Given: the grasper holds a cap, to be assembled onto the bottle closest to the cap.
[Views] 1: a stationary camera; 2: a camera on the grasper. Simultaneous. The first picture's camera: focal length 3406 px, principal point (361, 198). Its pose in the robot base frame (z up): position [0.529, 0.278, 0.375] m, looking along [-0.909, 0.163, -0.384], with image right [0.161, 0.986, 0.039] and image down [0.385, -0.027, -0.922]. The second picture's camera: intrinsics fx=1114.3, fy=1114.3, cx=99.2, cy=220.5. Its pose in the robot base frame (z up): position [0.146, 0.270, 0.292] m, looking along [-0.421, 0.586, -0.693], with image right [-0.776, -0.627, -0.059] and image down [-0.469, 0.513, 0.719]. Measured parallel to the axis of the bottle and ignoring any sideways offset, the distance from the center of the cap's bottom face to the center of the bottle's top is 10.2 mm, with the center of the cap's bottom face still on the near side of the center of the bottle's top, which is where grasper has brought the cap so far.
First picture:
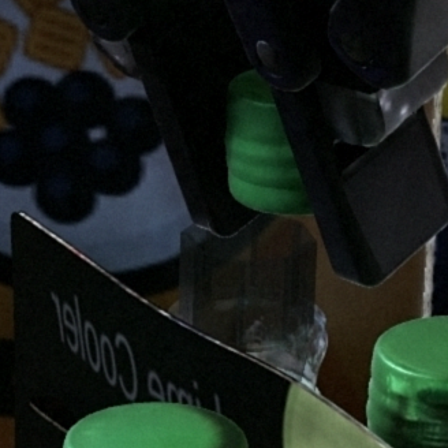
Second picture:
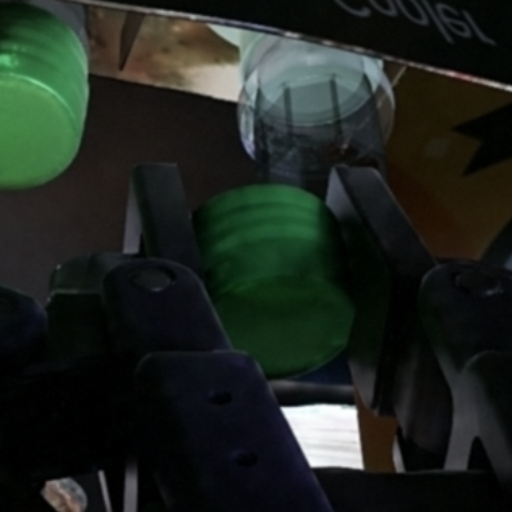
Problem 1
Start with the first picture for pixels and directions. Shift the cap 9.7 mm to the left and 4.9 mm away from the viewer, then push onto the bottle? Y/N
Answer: No. Swing the cap's rear end 4° to the right and 3° toward the viewer, pivoting on its leading end. Then make that move, and guide it straight on.
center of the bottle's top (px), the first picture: (248, 236)
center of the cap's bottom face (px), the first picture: (313, 190)
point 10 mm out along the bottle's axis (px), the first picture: (250, 176)
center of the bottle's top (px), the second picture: (323, 183)
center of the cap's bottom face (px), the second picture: (255, 241)
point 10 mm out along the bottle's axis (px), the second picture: (328, 230)
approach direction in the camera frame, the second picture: [0.06, -0.72, 0.69]
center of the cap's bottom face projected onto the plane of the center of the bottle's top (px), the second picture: (253, 194)
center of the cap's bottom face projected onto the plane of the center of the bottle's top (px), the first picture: (311, 251)

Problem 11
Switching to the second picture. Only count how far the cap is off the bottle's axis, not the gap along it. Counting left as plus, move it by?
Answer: -10.9 mm

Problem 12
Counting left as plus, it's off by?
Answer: 10.9 mm
